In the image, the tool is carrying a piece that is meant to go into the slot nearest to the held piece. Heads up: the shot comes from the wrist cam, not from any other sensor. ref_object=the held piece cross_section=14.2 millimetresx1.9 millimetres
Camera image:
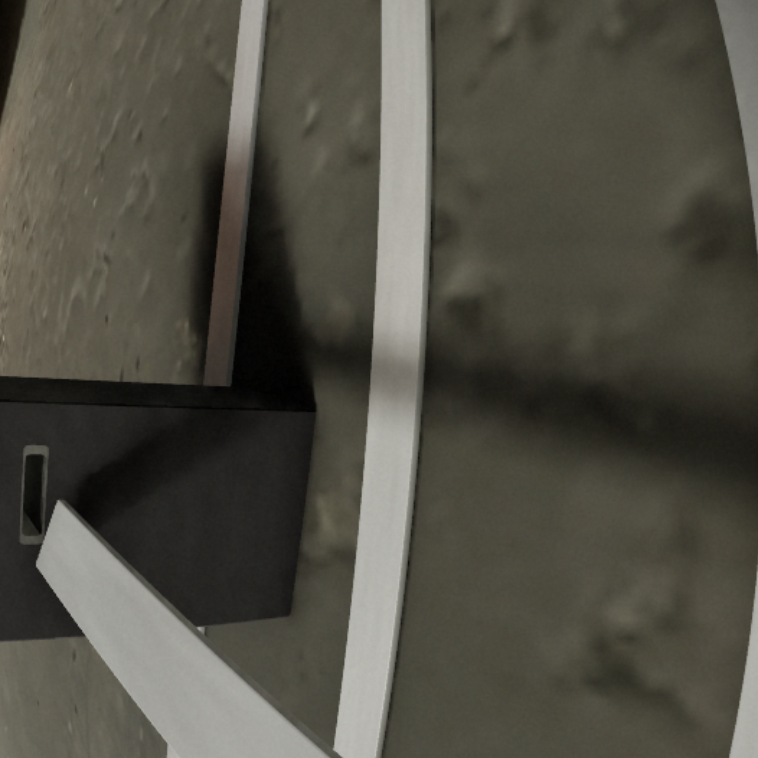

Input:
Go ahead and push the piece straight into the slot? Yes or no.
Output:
No. Twist the piece 16.2° counterclockwise, as seen from its rear end. Shift the piece 2.5 mm left and 7.4 mm up in the image. Then push it straight in.
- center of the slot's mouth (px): [33, 495]
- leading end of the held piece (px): [50, 533]
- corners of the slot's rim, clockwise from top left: [25, 454], [46, 454], [41, 535], [21, 536]
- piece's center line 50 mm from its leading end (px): [150, 650]
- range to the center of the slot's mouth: 14.7 cm
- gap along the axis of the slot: 2.2 mm
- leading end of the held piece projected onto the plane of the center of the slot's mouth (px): [48, 530]
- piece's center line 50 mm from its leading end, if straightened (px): [139, 650]
